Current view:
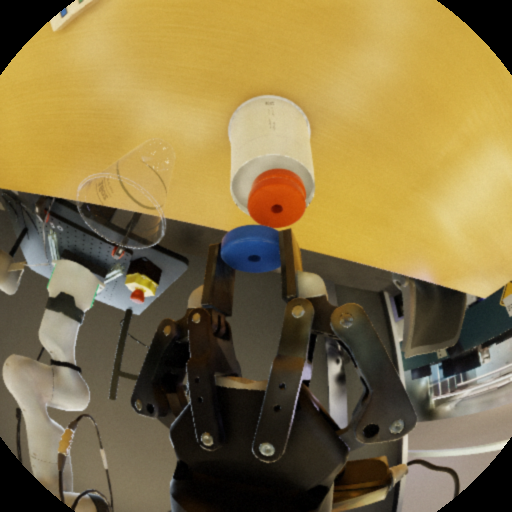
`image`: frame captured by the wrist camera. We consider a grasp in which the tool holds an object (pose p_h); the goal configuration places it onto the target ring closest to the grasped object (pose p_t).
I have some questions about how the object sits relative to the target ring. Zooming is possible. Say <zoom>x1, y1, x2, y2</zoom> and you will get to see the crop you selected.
<zoom>160, 130, 350, 320</zoom>
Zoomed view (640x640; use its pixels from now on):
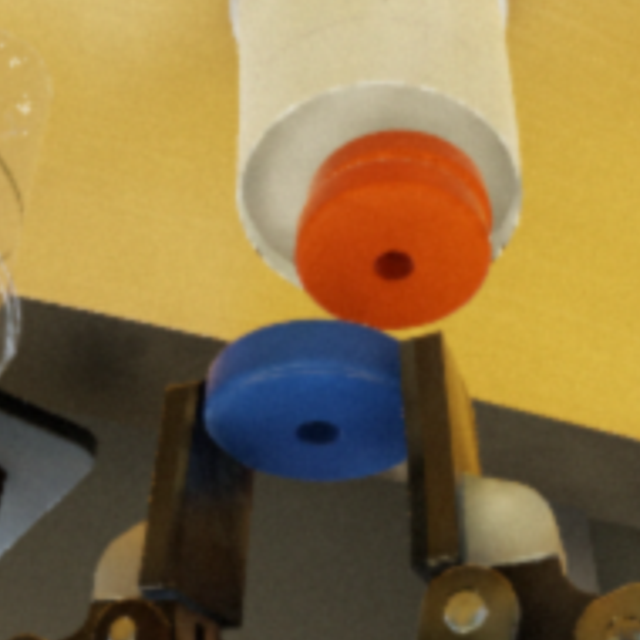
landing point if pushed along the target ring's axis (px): (323, 280)
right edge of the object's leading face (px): (429, 382)
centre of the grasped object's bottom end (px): (319, 383)
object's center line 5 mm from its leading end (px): (318, 408)
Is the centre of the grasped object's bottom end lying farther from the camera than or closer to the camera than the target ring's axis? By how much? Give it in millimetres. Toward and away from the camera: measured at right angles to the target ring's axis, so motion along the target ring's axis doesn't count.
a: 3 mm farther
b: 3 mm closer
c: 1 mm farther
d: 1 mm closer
a
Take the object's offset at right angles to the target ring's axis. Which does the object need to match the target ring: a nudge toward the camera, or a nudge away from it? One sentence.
It needs a nudge toward the camera.
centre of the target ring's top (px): (393, 267)
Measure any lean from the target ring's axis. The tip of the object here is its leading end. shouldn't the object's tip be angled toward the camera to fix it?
no
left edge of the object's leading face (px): (210, 384)
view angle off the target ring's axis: 42.5°
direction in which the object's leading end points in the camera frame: [0.02, -0.86, 0.51]
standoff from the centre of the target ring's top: 25 mm
